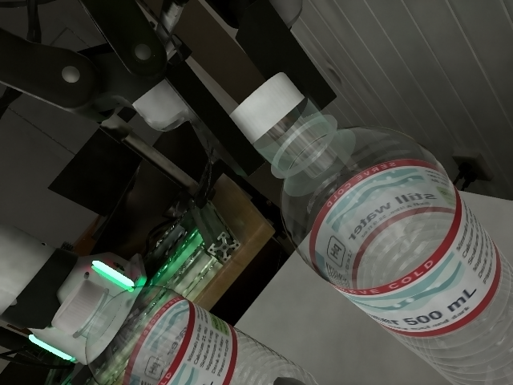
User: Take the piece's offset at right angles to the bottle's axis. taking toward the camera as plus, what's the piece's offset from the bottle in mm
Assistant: -3 mm
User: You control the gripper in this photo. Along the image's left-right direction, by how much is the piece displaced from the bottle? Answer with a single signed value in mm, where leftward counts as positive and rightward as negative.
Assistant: +2 mm
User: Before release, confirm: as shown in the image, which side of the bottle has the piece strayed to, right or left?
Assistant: Left
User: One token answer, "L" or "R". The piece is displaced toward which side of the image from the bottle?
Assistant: L
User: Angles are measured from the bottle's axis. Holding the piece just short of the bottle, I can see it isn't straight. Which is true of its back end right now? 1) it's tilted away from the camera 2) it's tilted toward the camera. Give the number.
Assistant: 1
